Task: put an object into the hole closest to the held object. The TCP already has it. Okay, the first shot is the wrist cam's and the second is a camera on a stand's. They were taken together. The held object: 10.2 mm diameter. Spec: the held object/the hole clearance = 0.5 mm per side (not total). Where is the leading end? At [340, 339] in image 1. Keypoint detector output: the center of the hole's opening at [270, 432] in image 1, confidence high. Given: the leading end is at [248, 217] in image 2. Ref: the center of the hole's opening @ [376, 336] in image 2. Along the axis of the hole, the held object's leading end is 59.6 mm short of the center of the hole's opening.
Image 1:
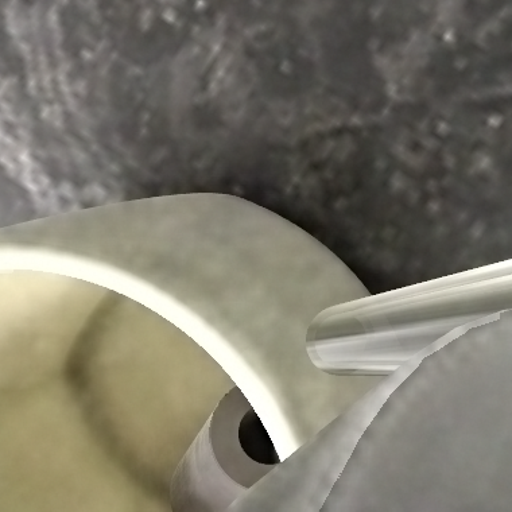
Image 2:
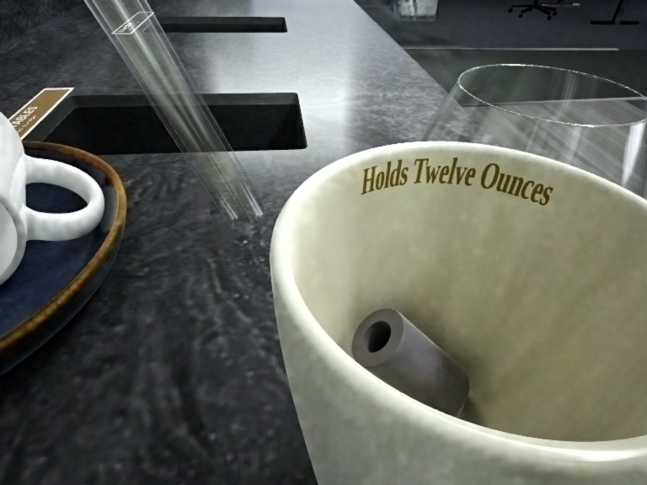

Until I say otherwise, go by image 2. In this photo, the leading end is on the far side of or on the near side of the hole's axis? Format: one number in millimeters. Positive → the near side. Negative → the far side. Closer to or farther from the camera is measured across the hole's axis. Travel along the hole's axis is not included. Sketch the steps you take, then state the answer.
Image 2: leading end at [248, 217], hole at [376, 336]
Image 1: leading end at [340, 339], hole at [270, 432]
Let g be the gap along the axis, d the offset away from image 2's camera, and s the offset downward in image 2
s ≈ -3.5 mm
In image 2 it looks 42.6 mm out along the axis: 0.74 g + 0.67 d + 0.01 s = 42.6
In image 1 it looks -0.3 mm across the axis (right is positive): 0.85 d - 0.52 s = -0.3
Solving: g = 59.9 mm, d = -2.5 mm
Answer: 2.5

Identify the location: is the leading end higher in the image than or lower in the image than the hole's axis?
higher

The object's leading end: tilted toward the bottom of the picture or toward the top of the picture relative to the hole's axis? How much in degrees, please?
down, 18°

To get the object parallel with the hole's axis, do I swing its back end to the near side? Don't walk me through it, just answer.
no
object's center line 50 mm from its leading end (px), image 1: [406, 331]
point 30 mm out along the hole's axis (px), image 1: [310, 381]
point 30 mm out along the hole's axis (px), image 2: [314, 287]
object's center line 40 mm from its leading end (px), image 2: [152, 59]
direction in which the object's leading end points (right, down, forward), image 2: [0.41, 0.78, 0.47]
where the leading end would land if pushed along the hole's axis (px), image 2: [387, 331]
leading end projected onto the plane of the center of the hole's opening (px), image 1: [253, 451]

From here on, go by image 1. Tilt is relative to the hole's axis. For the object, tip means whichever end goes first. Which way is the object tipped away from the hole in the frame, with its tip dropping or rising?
rising

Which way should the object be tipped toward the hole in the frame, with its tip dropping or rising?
dropping
